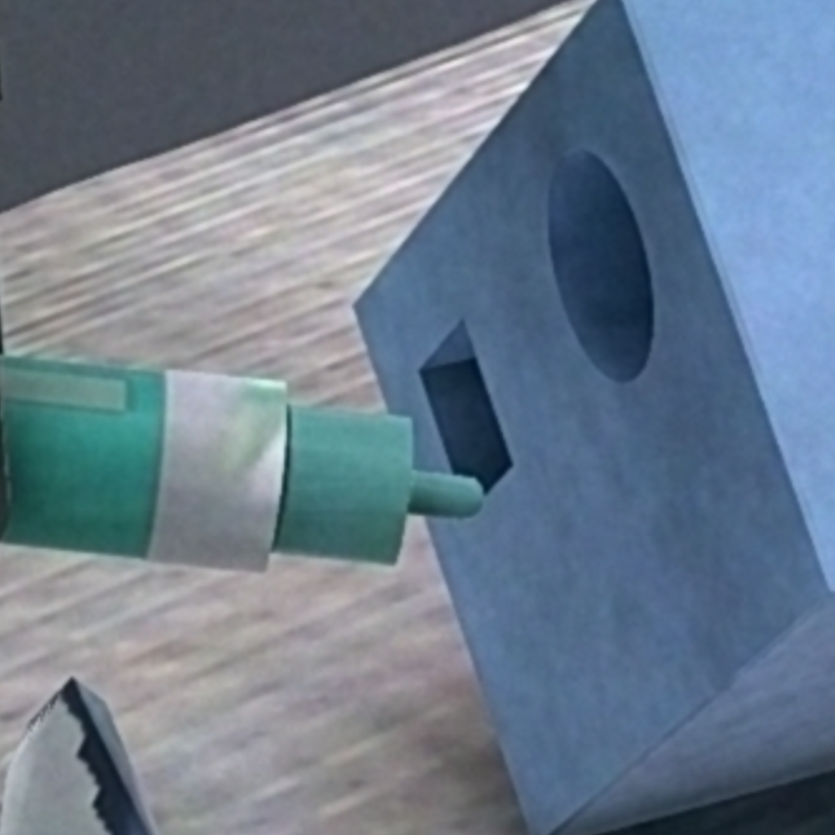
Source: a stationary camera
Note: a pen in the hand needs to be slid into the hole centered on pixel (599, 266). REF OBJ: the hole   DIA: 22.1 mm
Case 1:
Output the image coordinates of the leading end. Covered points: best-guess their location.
[485, 500]
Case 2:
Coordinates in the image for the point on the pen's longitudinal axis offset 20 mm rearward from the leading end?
[264, 477]
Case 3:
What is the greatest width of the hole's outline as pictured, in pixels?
240
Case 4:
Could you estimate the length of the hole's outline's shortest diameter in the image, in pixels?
94
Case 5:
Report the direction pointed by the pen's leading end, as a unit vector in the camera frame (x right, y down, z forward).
[0.98, 0.11, 0.19]
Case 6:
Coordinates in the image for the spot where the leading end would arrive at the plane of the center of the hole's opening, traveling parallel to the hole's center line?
[663, 457]
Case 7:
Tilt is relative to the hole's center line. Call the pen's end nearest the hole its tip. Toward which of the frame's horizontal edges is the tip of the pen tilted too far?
Toward the bottom edge
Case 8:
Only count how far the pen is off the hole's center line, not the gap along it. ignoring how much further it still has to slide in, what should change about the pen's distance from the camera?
make it farther
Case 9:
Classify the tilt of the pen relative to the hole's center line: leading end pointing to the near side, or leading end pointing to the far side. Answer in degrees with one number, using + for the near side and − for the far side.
14
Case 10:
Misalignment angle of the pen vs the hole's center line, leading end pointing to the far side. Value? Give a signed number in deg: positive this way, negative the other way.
-14
